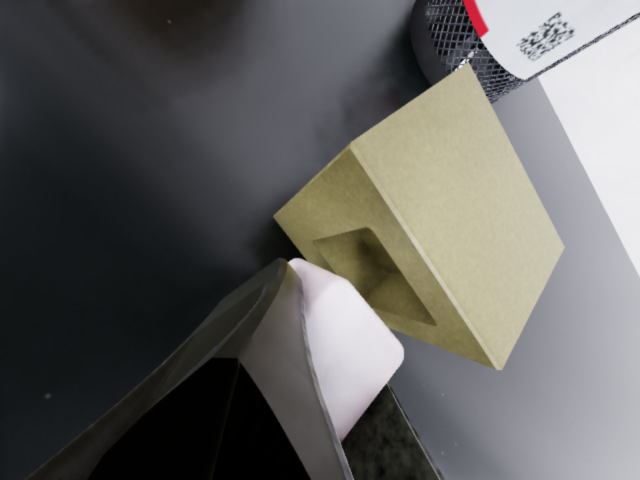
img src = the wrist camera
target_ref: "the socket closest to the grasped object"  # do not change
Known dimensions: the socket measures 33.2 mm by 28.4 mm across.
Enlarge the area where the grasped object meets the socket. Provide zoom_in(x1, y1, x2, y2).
zoom_in(250, 170, 500, 420)
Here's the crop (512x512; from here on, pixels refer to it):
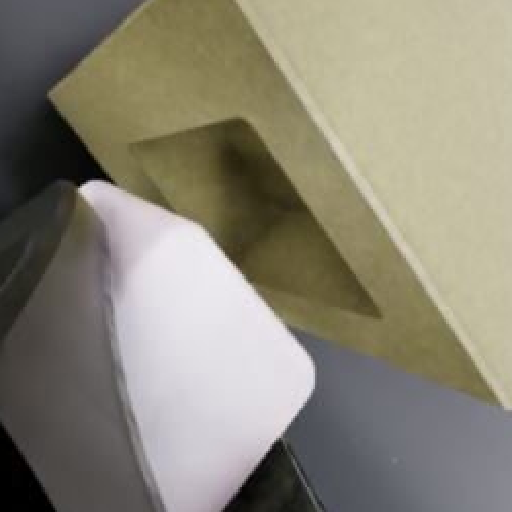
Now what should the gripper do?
Tilt the grasped object's rear end 8 degrees closer to the camera, pivoting on its leading end. Roll it 6 degrees counterclockwise, as seen from its rear end. Then guide it straight in.
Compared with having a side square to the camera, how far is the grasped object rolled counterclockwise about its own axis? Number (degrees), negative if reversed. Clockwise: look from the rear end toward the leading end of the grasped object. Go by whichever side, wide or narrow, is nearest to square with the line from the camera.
-32
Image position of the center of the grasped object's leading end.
(193, 256)
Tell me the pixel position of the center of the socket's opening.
(230, 216)
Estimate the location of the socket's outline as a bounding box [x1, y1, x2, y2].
[125, 114, 388, 323]
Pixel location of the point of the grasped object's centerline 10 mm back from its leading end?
(139, 314)
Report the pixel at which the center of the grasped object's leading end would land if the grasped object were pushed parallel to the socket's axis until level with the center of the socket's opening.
(231, 217)
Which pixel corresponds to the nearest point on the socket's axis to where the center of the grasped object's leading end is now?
(193, 255)
